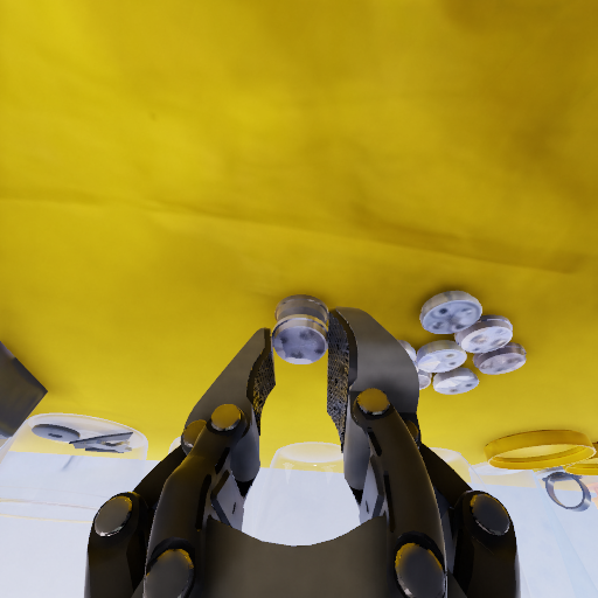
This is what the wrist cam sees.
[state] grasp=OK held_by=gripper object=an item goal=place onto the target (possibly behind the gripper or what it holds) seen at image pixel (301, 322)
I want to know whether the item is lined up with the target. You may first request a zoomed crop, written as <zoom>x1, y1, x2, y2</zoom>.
<zoom>240, 270, 360, 390</zoom>
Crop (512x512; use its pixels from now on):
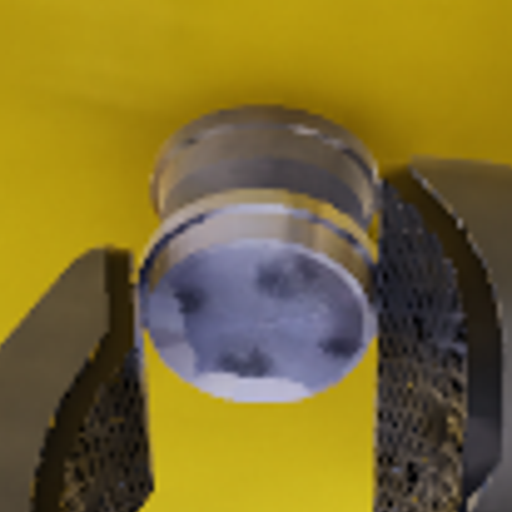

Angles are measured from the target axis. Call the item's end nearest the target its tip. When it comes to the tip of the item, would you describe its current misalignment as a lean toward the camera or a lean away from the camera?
Away

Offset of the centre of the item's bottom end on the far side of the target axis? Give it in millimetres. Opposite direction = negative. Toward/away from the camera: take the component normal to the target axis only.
-1.7

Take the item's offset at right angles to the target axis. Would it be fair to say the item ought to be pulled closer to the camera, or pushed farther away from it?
pushed
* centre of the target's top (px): x=263, y=224
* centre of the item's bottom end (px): x=261, y=281
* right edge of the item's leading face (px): x=384, y=285
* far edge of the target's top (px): x=262, y=284
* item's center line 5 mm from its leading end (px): x=259, y=314

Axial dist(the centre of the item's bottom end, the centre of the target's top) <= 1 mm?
no
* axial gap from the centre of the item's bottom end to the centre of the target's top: 9.0 mm
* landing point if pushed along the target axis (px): x=263, y=214
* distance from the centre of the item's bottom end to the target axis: 1.7 mm
